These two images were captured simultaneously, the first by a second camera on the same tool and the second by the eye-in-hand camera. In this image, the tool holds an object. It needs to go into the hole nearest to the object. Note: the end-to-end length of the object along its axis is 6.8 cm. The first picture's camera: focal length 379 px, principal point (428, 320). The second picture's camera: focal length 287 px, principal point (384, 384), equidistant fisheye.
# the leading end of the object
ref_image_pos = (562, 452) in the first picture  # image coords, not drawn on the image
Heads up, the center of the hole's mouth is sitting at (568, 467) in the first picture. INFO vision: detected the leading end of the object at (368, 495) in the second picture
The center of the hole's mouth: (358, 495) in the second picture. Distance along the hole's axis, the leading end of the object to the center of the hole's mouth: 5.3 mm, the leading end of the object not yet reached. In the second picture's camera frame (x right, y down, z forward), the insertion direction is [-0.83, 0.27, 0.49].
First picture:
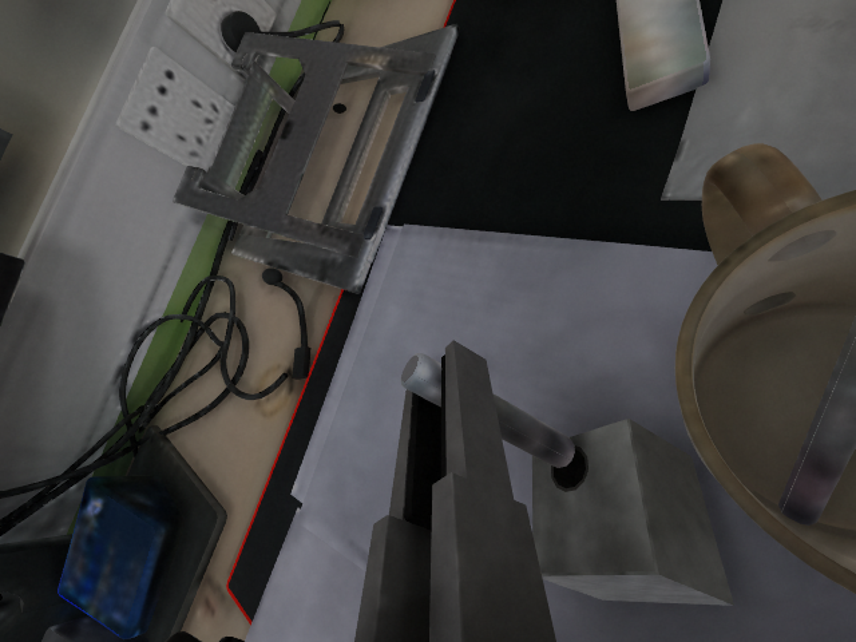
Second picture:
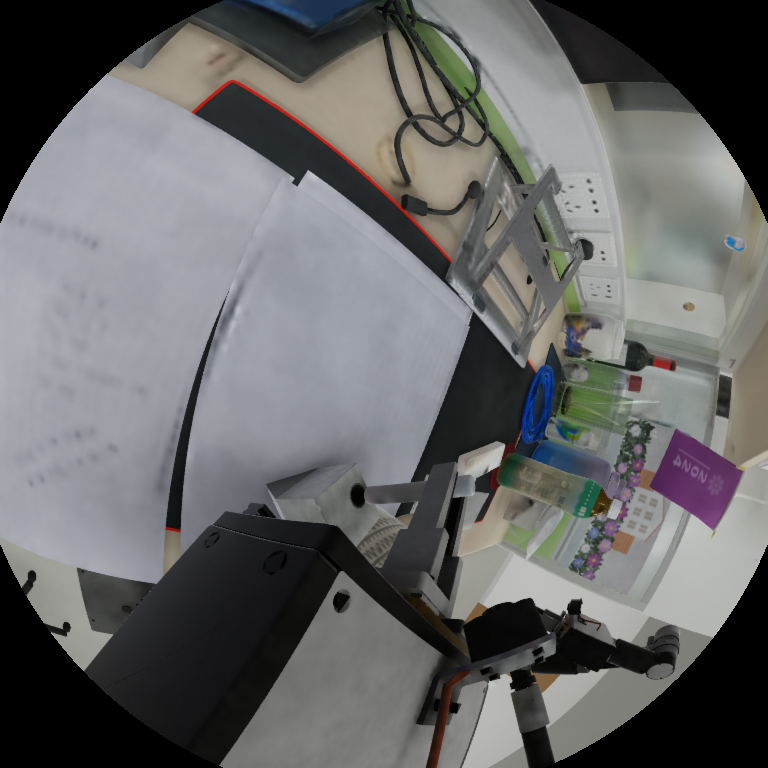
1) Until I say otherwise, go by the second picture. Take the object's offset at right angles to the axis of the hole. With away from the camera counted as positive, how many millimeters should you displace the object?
-3.8 mm
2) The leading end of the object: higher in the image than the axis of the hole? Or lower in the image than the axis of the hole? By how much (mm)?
0.3 mm lower
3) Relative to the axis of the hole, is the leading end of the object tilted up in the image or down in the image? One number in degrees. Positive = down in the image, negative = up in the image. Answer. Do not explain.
0
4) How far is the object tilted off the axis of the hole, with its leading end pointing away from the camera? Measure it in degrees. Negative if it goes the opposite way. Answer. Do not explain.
-1
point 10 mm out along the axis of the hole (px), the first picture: (549, 457)
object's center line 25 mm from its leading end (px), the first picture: (512, 424)
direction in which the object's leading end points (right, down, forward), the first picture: [0.80, 0.49, 0.34]
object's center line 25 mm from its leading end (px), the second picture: (403, 492)
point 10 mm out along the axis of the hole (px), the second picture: (371, 494)
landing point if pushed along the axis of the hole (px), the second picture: (362, 496)
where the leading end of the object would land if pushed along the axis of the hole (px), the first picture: (572, 457)
